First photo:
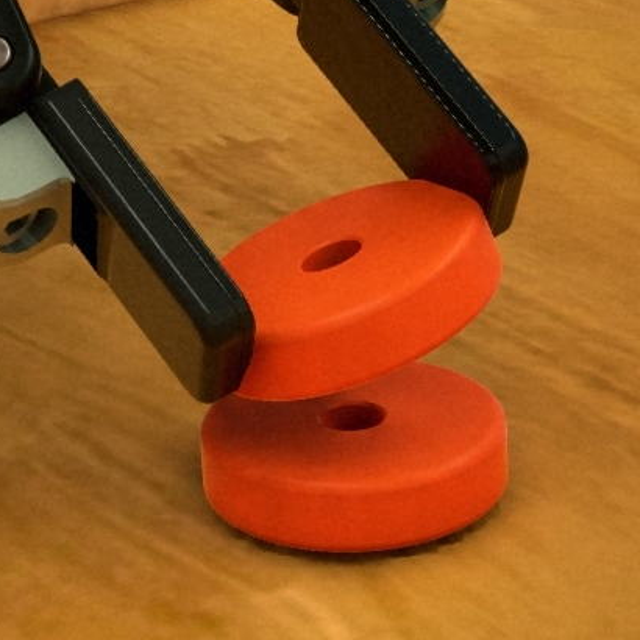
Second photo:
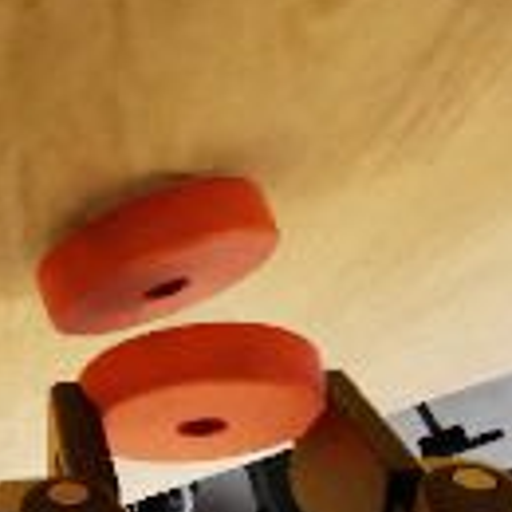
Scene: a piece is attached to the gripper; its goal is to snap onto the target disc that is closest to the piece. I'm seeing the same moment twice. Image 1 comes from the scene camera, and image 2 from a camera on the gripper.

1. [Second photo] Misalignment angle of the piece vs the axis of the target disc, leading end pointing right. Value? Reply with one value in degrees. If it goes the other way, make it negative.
13
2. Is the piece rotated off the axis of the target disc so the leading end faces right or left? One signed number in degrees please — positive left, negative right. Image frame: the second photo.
-13
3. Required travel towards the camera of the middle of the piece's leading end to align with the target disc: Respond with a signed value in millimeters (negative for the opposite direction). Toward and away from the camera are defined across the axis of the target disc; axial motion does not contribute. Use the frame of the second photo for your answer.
1.9
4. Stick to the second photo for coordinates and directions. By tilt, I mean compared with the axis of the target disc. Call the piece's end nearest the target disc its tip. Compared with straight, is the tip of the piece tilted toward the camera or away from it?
The tip is tilted 13° away from the camera.
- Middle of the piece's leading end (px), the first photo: (358, 321)
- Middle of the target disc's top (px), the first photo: (352, 415)
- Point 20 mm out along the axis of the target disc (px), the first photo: (344, 265)
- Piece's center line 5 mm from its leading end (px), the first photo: (343, 286)
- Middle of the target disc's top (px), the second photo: (166, 289)
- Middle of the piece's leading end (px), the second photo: (196, 370)
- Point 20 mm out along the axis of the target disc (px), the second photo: (211, 408)
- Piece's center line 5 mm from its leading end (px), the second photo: (199, 400)
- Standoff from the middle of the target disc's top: 13.2 mm
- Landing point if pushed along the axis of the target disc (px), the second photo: (167, 292)
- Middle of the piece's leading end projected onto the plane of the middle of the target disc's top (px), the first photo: (363, 420)
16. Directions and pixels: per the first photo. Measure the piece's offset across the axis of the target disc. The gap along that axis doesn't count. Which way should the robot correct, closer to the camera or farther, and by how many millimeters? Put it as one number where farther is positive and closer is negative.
+1.4 mm
